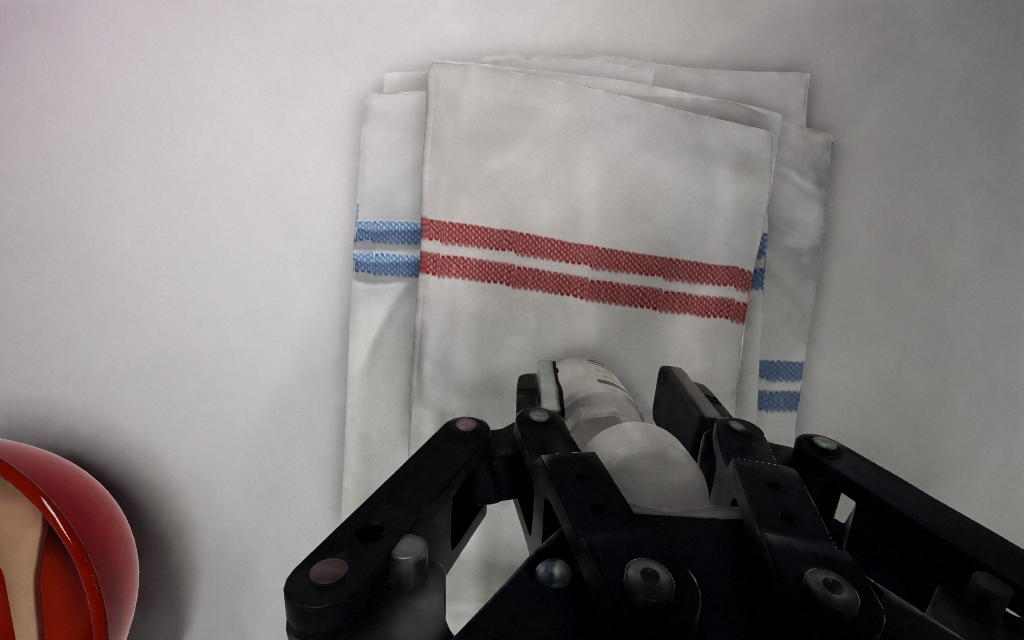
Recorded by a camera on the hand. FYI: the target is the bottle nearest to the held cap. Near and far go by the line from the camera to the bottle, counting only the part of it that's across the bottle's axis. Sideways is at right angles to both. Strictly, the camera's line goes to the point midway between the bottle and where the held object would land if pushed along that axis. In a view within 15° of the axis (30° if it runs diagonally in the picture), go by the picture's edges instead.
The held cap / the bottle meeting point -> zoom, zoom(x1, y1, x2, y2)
zoom(490, 350, 730, 590)
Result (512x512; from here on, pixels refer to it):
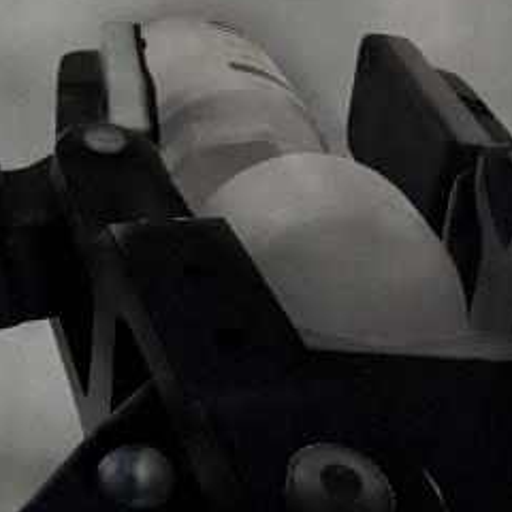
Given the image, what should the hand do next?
Swing the held cap's tail end 3° to the left and 4° away from the viewer, pivoting on its leading end. Shift the held cap 2.7 mm to the left. Then slide it straight on.
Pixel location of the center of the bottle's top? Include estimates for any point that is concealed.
[242, 218]
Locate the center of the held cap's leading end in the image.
[305, 292]
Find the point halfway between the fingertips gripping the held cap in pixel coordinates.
[241, 82]
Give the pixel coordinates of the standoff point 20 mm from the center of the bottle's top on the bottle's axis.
[269, 270]
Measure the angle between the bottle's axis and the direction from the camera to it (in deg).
21°
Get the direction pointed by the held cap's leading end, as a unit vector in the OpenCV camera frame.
[0.00, 0.03, 1.00]
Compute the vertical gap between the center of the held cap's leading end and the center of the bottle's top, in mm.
30.1 mm
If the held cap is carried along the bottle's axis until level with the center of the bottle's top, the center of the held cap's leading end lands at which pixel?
[257, 210]
